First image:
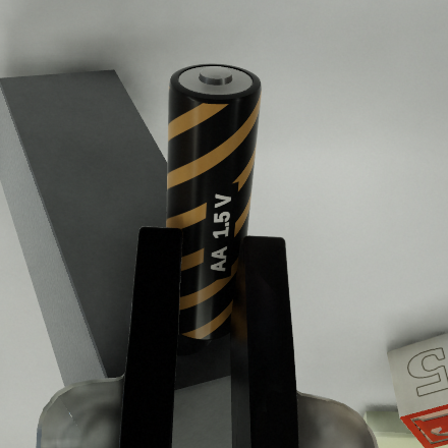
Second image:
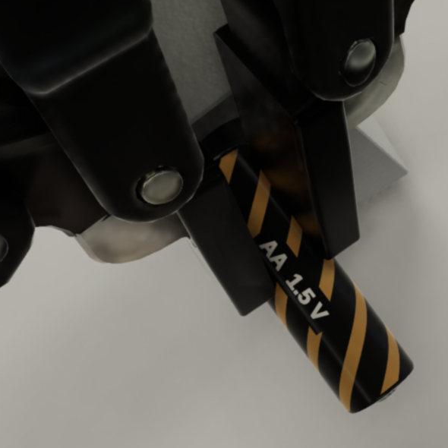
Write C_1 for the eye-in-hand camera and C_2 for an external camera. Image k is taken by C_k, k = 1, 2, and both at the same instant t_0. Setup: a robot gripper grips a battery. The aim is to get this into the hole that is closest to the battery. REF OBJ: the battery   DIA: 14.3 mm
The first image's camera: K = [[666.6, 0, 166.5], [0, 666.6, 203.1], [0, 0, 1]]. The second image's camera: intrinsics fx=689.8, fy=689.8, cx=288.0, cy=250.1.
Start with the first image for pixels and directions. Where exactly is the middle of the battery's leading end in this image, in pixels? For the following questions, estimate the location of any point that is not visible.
(201, 315)

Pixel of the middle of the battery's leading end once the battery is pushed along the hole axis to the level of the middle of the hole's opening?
(198, 325)

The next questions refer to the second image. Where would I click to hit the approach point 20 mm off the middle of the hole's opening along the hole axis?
(285, 235)

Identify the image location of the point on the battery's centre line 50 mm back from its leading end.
(387, 395)

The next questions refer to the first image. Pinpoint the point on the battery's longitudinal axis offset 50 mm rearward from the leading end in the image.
(215, 71)

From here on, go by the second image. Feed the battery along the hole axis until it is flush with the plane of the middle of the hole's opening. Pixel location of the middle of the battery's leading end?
(208, 152)

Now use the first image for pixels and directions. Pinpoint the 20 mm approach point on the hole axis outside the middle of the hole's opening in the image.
(194, 252)

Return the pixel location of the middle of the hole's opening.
(174, 320)

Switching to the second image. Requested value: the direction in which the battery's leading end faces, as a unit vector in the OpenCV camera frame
[-0.60, -0.80, 0.06]

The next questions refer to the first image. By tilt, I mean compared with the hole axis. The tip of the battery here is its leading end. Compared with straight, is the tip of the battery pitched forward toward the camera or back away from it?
The tip is pitched forward toward the camera.

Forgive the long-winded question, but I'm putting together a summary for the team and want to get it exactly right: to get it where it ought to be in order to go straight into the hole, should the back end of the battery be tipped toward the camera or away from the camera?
Toward

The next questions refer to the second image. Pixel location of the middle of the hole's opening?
(232, 141)

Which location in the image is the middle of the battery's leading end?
(216, 166)

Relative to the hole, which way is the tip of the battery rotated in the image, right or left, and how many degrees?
Left, 7 degrees
